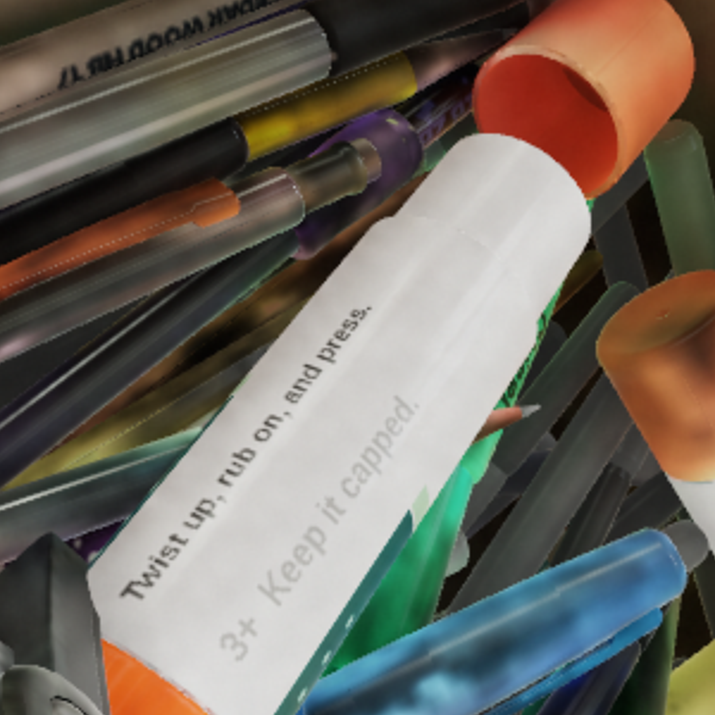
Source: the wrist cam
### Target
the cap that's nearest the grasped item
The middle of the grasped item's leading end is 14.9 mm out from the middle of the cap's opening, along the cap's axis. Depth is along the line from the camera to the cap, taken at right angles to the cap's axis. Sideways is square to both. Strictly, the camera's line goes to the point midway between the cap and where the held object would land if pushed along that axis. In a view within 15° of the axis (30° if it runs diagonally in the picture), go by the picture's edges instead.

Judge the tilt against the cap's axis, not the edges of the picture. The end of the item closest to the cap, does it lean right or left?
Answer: It leans left.
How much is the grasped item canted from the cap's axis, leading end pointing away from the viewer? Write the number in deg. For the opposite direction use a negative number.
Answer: -1.6
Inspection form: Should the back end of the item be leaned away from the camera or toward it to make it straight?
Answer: The back end should be leaned 1.6° toward the camera.
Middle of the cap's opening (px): (545, 127)
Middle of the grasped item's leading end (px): (514, 202)
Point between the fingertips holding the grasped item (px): (97, 710)
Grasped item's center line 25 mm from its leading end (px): (425, 323)
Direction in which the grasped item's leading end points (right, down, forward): [0.49, -0.68, 0.54]
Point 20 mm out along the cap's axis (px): (473, 200)
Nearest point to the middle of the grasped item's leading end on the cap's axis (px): (493, 181)
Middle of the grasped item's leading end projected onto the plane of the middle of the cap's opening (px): (566, 147)
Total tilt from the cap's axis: 5.6°
